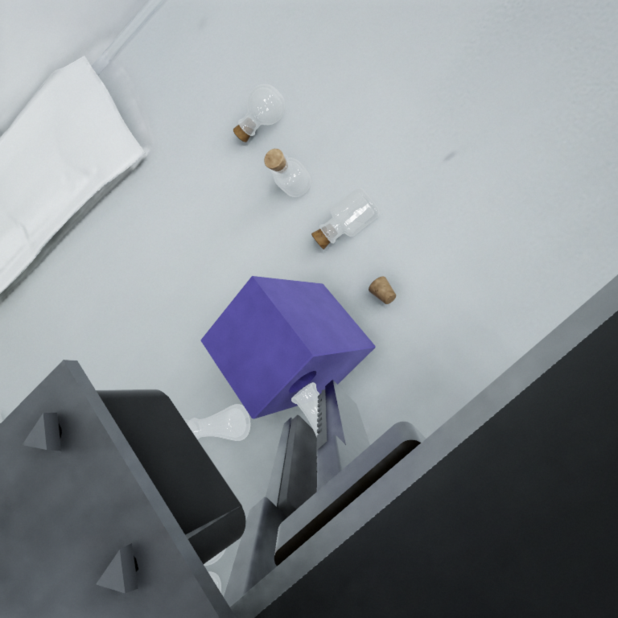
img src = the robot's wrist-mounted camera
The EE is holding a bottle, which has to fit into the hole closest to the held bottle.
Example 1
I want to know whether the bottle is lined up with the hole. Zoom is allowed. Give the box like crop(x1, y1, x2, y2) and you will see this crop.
crop(250, 350, 350, 450)
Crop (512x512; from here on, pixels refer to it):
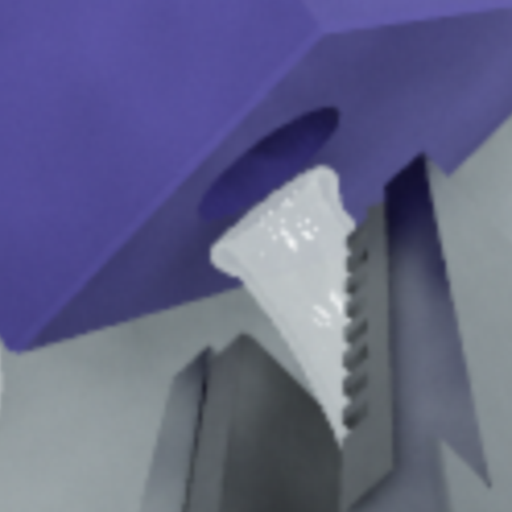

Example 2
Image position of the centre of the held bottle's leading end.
(266, 207)

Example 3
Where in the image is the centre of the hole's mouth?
(268, 164)

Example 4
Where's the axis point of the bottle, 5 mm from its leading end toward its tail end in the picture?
(309, 265)

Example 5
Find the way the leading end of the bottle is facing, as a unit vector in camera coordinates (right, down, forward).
[-0.60, -0.76, 0.26]

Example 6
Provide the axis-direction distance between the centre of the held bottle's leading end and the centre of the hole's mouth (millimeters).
1

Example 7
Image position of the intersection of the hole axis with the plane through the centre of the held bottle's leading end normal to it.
(280, 180)

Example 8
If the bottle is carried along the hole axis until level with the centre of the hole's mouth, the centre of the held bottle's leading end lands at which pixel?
(254, 191)

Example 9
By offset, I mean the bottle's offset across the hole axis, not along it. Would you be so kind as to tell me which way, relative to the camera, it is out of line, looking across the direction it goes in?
Away from the camera

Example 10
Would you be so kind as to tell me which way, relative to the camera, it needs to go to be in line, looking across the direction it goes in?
Toward the camera

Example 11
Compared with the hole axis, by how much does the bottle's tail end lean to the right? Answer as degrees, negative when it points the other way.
0.2

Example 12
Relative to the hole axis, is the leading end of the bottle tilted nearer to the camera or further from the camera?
Nearer

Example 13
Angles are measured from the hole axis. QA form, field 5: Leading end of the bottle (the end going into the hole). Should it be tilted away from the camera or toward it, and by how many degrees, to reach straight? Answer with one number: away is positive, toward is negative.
7.0°
